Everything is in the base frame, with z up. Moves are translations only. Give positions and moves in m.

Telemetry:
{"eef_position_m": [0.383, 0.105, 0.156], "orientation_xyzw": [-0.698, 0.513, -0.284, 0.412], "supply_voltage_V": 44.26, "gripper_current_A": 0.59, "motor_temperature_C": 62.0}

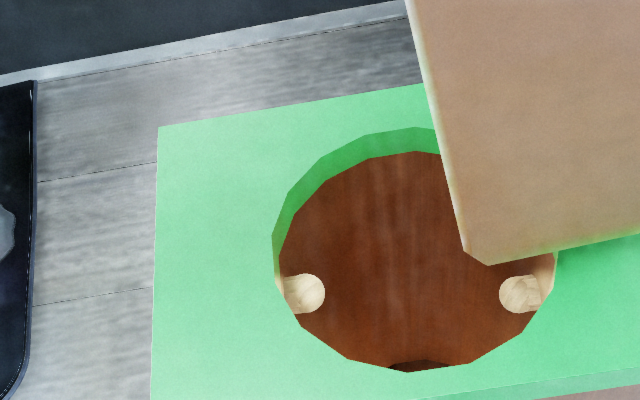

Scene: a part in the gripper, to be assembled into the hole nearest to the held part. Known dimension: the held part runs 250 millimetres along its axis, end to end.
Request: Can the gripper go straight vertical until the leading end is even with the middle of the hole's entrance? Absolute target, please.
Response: [0.383, 0.105, 0.144]
